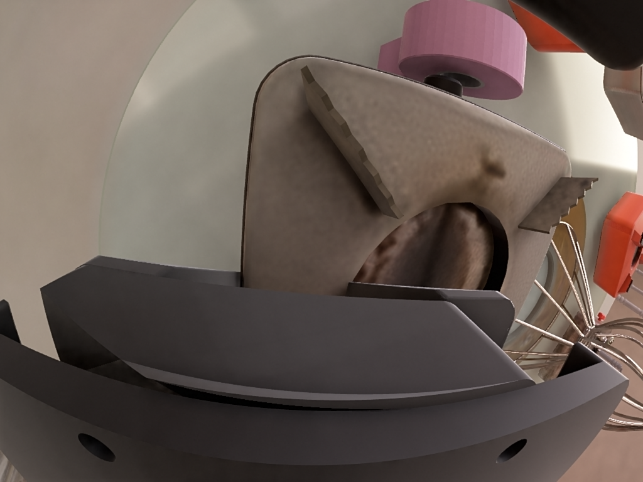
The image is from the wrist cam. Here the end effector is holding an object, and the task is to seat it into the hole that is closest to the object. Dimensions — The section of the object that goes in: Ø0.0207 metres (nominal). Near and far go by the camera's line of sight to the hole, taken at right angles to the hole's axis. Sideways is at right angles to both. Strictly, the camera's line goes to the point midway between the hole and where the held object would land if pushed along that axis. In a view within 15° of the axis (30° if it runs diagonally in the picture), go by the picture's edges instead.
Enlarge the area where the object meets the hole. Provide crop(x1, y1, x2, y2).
crop(350, 30, 570, 250)
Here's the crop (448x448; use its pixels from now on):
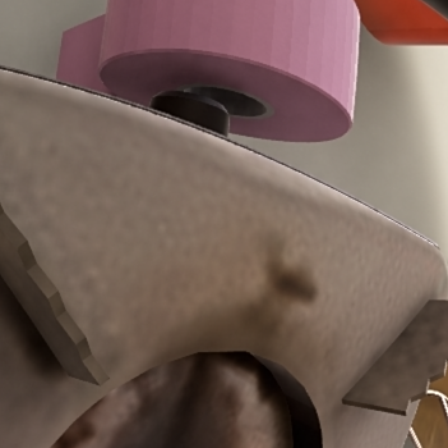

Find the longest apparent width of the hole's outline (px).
85

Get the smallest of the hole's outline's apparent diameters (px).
24

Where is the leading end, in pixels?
(191, 100)

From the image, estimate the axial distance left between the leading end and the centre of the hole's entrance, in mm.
4

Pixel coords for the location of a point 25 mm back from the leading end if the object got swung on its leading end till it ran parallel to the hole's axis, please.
(176, 196)

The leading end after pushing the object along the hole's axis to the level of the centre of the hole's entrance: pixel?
(193, 85)

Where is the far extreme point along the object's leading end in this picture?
(191, 108)

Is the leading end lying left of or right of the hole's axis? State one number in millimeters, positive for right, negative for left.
-8

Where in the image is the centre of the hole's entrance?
(224, 102)

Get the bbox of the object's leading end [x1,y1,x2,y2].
[154, 88, 228, 112]

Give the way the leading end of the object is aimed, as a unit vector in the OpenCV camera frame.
[0.15, -0.91, -0.39]

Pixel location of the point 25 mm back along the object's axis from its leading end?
(174, 196)

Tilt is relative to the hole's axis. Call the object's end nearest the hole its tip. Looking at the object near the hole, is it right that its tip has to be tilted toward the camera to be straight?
No

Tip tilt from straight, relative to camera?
3° toward the camera.

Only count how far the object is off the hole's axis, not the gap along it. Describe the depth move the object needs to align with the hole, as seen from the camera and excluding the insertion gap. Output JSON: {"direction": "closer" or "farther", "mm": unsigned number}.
{"direction": "farther", "mm": 9}

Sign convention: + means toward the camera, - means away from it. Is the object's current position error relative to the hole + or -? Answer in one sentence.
The error is +.

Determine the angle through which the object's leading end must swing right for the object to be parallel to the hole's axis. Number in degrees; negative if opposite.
-1

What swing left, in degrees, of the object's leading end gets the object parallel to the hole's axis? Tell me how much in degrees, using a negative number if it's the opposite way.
1
